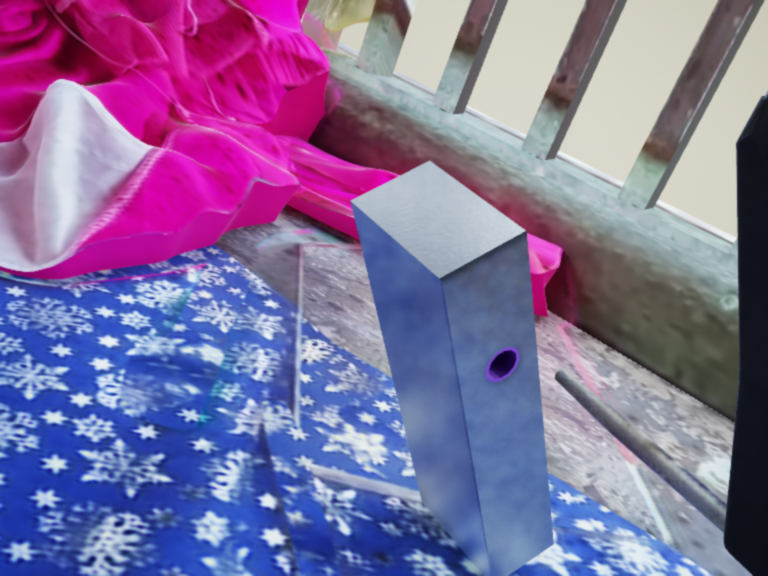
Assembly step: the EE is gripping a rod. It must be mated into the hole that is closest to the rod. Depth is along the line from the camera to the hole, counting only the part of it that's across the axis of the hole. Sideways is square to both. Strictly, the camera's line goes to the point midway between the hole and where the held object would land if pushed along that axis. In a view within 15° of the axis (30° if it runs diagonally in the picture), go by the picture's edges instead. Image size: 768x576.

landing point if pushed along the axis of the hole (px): (517, 338)
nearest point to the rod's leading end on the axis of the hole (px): (541, 400)

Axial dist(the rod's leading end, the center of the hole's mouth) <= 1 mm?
no
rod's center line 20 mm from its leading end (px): (619, 427)
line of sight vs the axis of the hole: 54°

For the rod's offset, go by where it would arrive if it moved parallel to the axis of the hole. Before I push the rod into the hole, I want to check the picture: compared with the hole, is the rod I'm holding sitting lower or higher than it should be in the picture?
higher
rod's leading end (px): (557, 373)
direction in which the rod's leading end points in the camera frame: [-0.52, -0.50, 0.69]
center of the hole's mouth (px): (502, 364)
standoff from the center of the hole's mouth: 14.4 mm
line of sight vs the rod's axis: 57°
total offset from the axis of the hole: 7.3 mm
